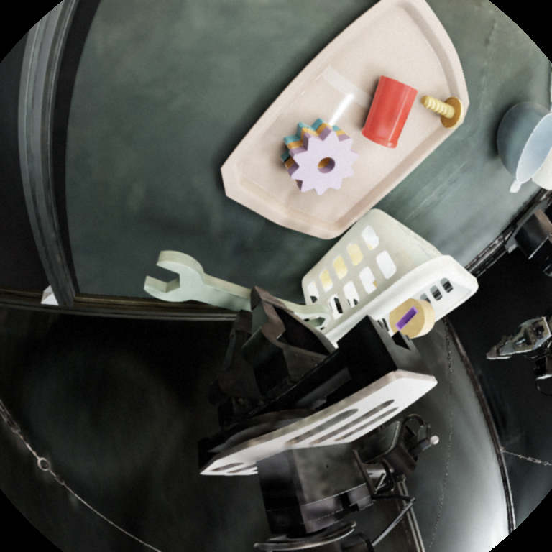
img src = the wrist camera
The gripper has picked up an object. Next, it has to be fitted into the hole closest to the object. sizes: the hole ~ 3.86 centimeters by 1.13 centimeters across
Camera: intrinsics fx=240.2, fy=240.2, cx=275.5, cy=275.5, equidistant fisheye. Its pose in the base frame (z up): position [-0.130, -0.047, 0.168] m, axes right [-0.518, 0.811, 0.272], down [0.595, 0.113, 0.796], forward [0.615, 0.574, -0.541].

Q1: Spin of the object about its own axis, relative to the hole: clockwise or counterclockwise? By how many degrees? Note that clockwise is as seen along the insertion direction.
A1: clockwise, 13°

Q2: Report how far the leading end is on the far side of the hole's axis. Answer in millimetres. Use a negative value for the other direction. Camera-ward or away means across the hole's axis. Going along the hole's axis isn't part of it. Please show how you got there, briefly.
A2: Leading end at (322, 322), hole at (406, 318)
Gap along the axis ≈ 193.8 mm
Pushed straight in, it lands at (403, 318)
Its miss has a component of 2.5 px away from the camera
Scale that way ≈ 0.55 px/mm
Offset = 2.5 / 0.55 = 4.5 mm
Answer: 4.5

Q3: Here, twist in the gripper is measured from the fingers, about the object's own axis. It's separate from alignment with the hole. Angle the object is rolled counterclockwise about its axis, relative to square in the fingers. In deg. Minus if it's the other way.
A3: -14

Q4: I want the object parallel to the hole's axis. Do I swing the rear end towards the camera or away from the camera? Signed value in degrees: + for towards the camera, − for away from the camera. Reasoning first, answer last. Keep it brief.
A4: Leading end at (322, 322)
50 mm back along its center line: (284, 311)
If it were straight, that would be at (282, 322)
The difference has a component of 1.6 px towards the camera
At about 0.72 px/mm, that's 1.6 / 0.72 = 2.2 mm
Its rear end leans asin(2.2 / 50) = 3° that way, so its leading end points away from the camera
Answer: -3

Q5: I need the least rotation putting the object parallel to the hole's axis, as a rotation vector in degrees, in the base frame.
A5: [-8, 0, 7]

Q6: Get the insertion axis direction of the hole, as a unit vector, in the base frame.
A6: [0.00, 1.00, 0.00]

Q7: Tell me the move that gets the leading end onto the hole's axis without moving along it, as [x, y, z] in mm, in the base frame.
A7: [-3.7, 0.0, 2.7]

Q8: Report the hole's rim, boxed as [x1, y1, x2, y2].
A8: [396, 307, 416, 329]

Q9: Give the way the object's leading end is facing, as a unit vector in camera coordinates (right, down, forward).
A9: [0.77, 0.30, 0.56]
